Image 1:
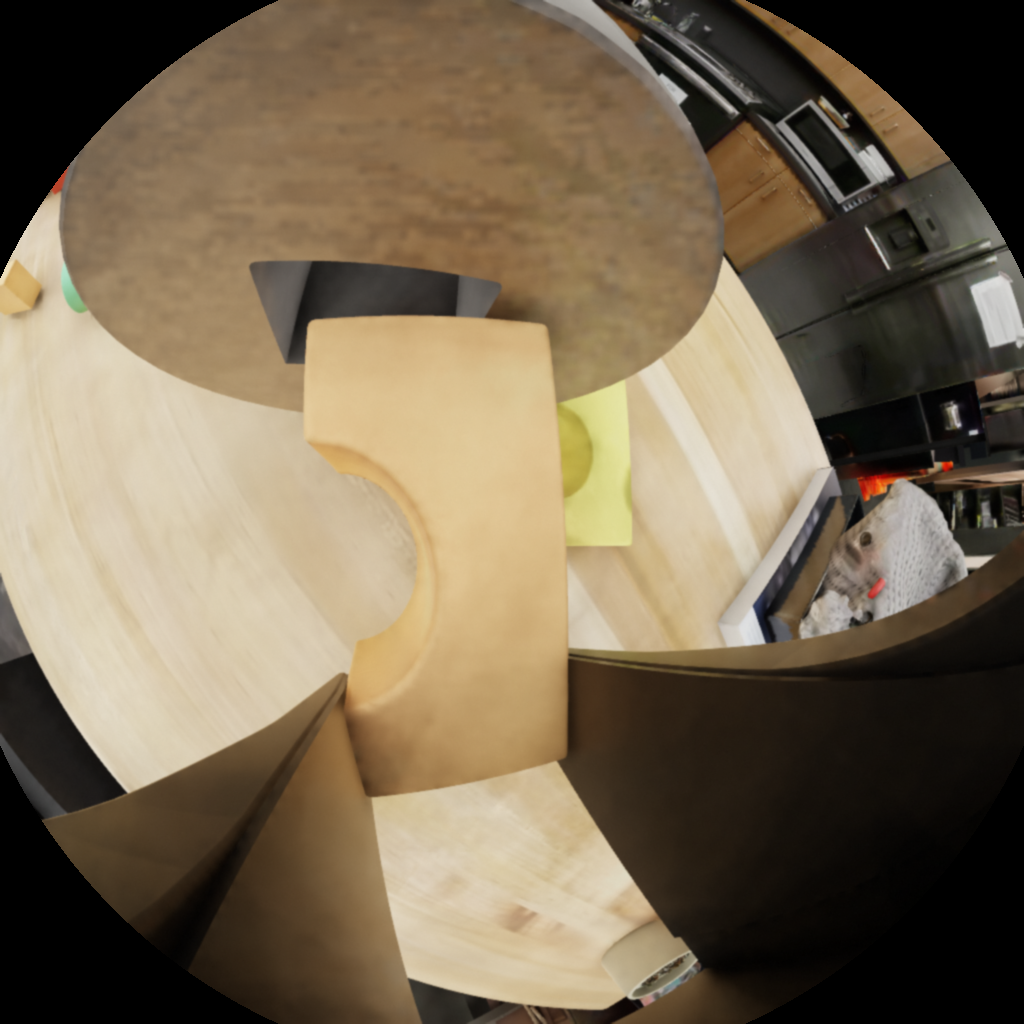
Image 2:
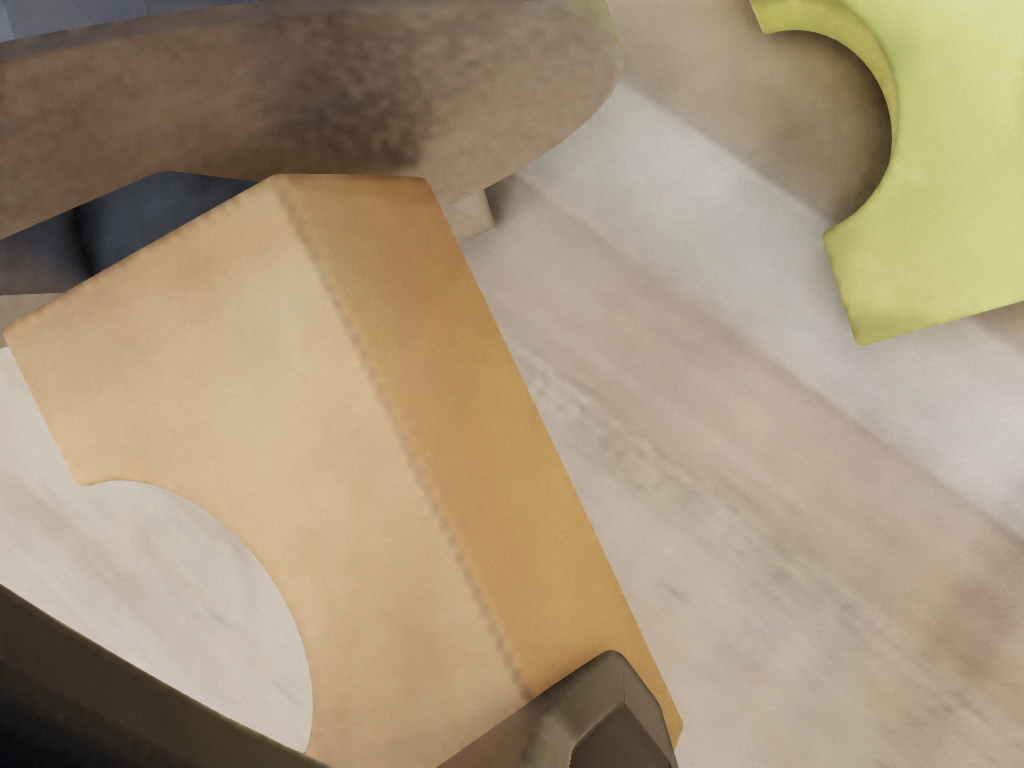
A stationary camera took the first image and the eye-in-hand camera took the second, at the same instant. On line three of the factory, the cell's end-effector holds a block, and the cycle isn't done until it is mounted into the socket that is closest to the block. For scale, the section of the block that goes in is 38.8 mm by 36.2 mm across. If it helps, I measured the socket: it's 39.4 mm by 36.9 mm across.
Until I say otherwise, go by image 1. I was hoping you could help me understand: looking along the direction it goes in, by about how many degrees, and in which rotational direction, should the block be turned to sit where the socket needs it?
2° clockwise
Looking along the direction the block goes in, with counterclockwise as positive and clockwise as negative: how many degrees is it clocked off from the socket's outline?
2°
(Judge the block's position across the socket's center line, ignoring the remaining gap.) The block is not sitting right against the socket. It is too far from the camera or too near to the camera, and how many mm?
Too far from the camera, by 4.0 mm.
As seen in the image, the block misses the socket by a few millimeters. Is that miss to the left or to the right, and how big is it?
To the right, 10.5 mm
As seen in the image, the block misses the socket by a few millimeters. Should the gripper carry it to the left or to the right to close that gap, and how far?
To the left, 10.5 mm
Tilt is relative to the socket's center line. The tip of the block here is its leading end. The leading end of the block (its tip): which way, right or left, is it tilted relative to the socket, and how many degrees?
Left, 6°
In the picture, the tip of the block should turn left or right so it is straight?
right
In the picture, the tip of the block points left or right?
left
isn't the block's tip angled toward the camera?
yes
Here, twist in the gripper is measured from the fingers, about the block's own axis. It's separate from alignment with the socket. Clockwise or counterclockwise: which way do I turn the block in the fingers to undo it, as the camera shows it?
clockwise
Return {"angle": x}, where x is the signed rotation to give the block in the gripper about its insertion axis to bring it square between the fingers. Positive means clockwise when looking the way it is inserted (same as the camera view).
{"angle": 3}
